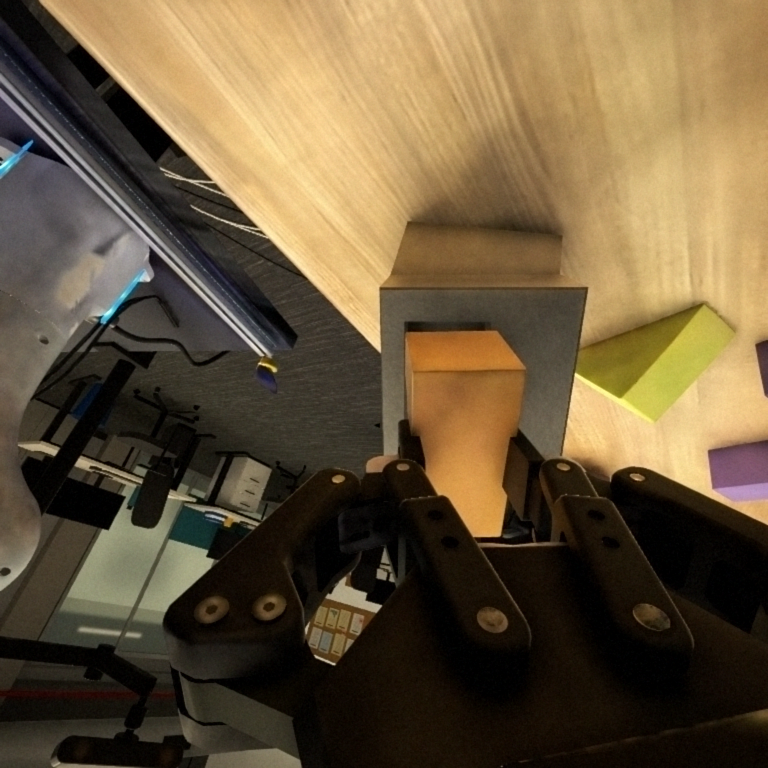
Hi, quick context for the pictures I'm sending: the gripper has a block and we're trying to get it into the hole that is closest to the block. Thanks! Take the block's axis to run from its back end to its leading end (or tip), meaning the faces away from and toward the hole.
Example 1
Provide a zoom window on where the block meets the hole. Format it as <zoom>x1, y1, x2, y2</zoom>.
<zoom>200, 210, 540, 550</zoom>
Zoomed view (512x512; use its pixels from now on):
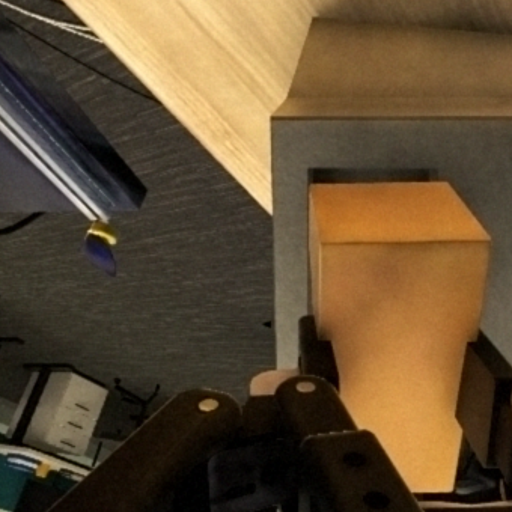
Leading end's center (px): (369, 301)
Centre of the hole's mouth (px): (367, 285)
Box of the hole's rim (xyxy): [306, 167, 439, 391]
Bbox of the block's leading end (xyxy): [305, 180, 446, 402]
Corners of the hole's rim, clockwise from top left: (306, 167), (439, 168), (422, 391), (307, 385)
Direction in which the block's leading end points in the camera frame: [-0.02, -0.45, 0.89]
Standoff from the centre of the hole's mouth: 18 mm
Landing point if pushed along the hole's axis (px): (369, 278)

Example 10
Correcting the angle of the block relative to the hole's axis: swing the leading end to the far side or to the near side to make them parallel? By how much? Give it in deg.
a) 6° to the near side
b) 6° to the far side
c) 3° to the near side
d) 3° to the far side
b

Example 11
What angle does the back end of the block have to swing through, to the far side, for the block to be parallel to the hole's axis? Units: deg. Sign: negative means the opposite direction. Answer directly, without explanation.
-6

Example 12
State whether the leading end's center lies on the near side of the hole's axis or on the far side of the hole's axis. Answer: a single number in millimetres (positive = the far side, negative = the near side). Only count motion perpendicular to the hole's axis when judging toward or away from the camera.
-2

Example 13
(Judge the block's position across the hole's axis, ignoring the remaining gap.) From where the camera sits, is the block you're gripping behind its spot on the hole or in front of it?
In front

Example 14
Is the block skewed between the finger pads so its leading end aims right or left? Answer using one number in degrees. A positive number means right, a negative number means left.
0

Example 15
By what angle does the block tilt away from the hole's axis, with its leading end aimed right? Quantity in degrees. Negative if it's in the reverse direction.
-7

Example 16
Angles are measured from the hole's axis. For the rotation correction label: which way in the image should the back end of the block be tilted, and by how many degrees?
Left, 7°

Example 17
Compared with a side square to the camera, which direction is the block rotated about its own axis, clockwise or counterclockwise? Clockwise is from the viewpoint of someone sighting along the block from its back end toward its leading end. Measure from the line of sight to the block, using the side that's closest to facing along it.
Clockwise
